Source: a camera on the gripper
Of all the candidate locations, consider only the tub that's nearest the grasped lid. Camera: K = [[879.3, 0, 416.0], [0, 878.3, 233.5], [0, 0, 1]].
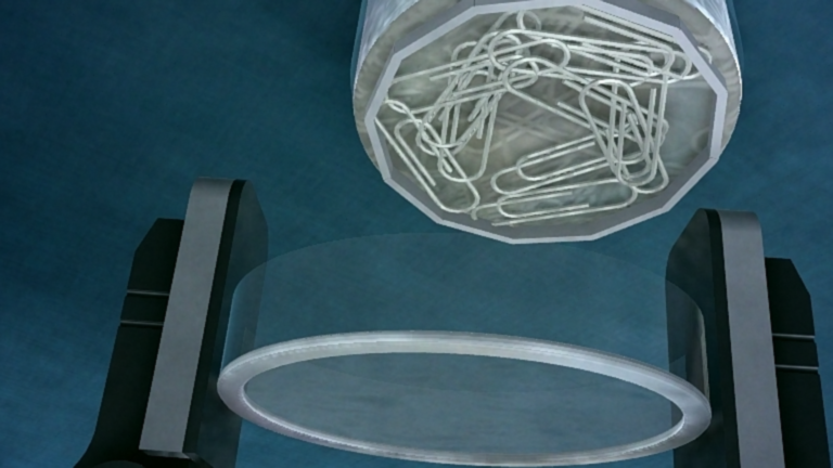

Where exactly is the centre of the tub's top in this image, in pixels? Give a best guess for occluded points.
x=541, y=140

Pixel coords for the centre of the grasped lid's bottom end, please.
x=463, y=330

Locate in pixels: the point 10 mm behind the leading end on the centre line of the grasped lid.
x=459, y=404

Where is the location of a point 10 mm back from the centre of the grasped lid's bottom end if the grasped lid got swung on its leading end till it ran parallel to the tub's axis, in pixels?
x=460, y=399

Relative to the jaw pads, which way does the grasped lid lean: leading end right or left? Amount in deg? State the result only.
0 degrees

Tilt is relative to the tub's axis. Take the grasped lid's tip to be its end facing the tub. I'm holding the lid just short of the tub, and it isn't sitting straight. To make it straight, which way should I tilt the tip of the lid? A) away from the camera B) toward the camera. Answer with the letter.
A

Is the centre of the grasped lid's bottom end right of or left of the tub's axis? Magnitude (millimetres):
10.6 mm left

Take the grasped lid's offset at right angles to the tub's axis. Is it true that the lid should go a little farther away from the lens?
No

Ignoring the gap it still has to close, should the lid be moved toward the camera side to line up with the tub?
Yes

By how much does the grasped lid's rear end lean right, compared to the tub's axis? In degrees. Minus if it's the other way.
-1

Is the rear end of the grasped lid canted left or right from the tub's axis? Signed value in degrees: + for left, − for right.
1
